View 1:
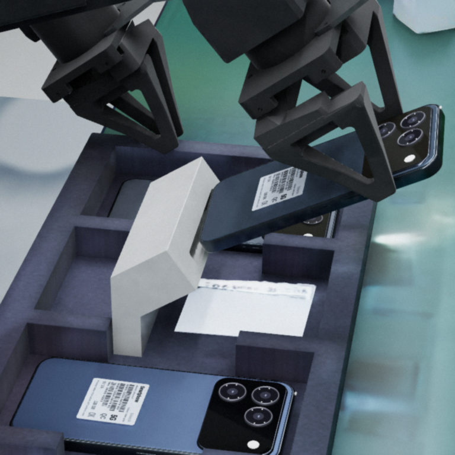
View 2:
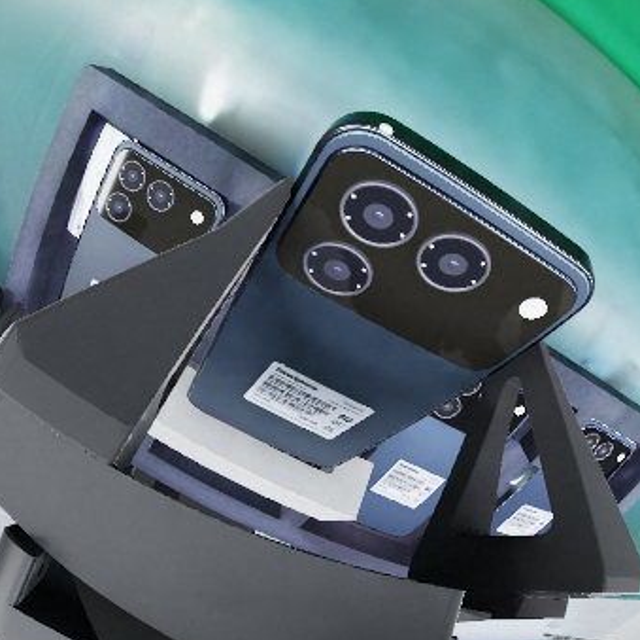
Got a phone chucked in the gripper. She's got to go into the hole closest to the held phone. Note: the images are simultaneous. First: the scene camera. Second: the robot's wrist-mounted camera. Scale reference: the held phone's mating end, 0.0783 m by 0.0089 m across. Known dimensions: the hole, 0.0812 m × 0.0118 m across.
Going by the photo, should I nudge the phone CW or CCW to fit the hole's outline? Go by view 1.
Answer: Nudge it 2° CW.

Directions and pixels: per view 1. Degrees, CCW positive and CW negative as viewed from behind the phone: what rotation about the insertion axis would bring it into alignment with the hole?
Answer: -2°

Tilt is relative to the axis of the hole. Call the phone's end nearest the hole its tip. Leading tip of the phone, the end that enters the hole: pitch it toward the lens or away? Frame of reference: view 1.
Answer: Away

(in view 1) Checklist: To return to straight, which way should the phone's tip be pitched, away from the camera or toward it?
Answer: The tip should be pitched 4° away from the camera.

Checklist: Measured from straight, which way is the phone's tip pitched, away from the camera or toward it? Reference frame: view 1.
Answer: The tip is pitched 4° toward the camera.

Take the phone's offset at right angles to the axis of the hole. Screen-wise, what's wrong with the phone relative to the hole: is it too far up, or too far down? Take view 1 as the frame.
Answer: It's too far up on the screen.

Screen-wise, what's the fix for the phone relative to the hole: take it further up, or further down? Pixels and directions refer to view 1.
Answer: Take it further down on the screen.

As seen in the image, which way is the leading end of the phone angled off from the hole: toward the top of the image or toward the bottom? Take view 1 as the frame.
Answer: top

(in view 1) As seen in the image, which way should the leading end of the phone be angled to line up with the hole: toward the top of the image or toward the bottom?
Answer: bottom

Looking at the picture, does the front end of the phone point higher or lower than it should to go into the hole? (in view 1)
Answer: higher
